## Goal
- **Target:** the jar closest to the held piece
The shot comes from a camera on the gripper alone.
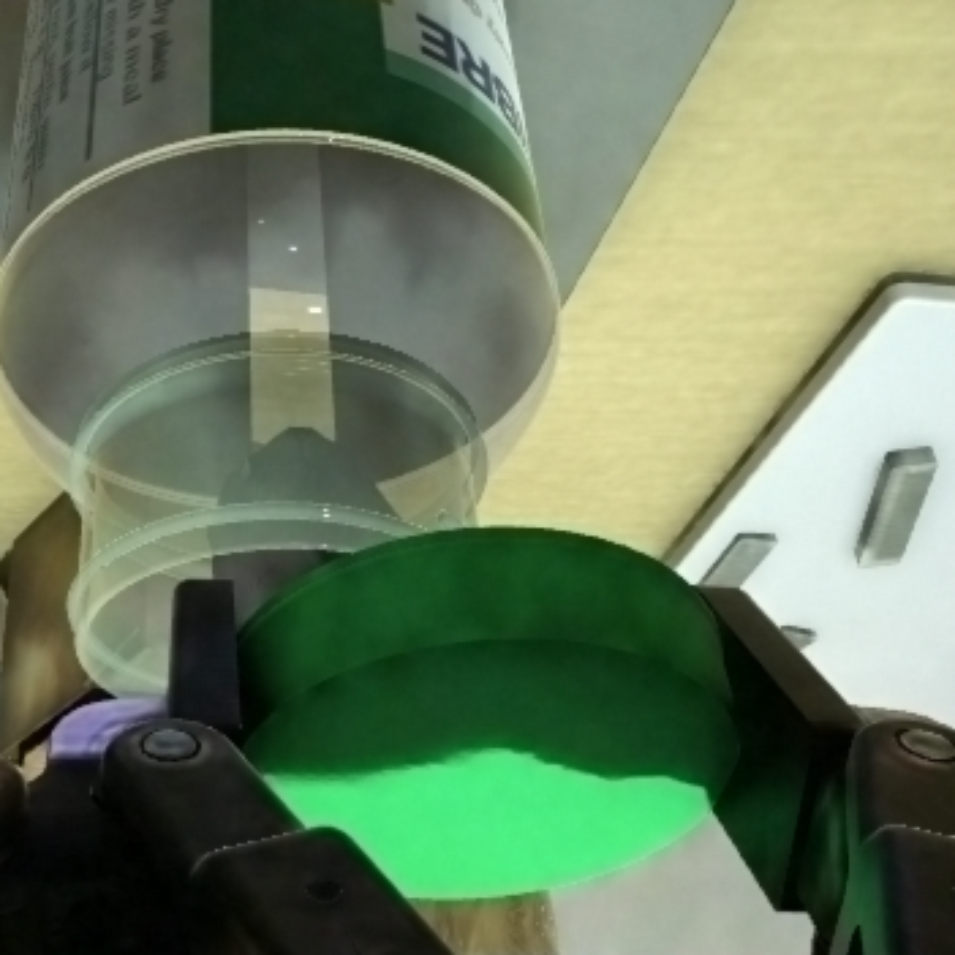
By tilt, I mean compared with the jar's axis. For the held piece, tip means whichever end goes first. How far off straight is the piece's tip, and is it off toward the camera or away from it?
9°, away from the camera
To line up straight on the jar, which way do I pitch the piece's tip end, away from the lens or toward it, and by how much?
Toward the lens, 9°
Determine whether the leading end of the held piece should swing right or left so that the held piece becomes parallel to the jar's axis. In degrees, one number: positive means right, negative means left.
+1
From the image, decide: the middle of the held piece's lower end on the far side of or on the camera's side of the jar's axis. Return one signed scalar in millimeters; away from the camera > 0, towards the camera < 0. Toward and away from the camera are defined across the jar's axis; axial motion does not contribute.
-0.8
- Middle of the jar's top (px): (282, 651)
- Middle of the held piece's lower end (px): (465, 688)
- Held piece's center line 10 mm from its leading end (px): (475, 760)
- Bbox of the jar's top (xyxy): [75, 544, 492, 734]
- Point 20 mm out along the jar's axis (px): (286, 805)
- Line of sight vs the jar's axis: 63 degrees
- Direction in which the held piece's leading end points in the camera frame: [0.00, -0.74, 0.67]
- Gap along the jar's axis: 6.7 mm
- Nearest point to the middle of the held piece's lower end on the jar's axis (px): (283, 701)
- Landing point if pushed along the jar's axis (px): (459, 638)
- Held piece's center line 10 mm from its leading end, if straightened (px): (474, 767)
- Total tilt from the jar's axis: 9 degrees
